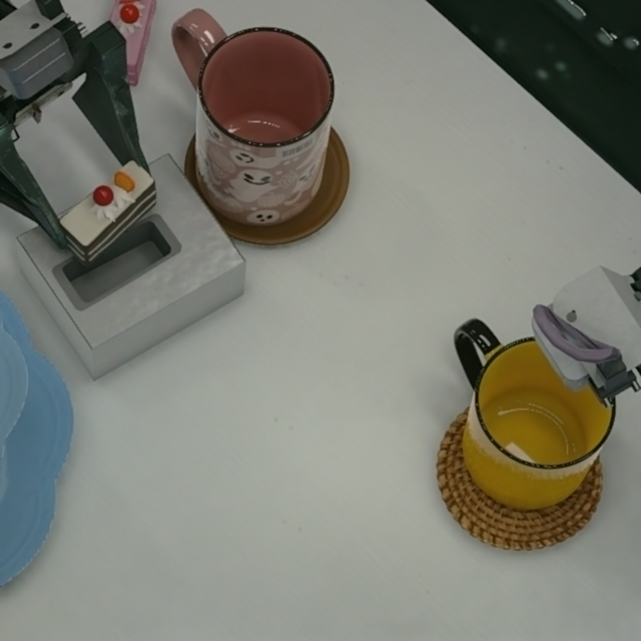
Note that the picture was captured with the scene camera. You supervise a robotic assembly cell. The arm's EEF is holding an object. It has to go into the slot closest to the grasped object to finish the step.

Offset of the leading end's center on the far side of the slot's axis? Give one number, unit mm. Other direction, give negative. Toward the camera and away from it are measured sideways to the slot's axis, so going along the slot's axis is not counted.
+24
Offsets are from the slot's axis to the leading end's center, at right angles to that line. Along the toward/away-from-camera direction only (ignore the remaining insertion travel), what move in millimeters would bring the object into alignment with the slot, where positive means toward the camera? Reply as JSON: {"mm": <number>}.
{"mm": 24}
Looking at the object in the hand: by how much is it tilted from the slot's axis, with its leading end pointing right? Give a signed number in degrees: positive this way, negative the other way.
+0.2
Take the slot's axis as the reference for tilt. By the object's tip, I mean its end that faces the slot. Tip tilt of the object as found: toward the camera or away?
As found, the tip is tilted 1.6° away from the camera.
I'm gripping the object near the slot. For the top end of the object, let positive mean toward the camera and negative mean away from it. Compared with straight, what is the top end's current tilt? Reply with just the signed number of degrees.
1.6
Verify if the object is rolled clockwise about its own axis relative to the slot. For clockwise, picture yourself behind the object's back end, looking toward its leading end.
No
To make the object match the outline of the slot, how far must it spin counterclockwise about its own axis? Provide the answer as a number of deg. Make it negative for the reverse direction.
-11.8
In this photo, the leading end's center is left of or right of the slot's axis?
Left
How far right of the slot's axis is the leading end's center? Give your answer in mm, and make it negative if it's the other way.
-4
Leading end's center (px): (109, 223)
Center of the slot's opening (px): (117, 260)
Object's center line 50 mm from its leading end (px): (107, 191)
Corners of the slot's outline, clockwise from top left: (59, 268), (150, 217), (175, 253), (84, 304)
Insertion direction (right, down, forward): [-0.07, 0.40, 0.91]
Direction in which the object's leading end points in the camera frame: [-0.06, 0.37, 0.93]
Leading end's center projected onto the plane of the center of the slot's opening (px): (109, 227)
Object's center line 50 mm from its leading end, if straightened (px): (108, 189)
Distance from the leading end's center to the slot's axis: 24 mm
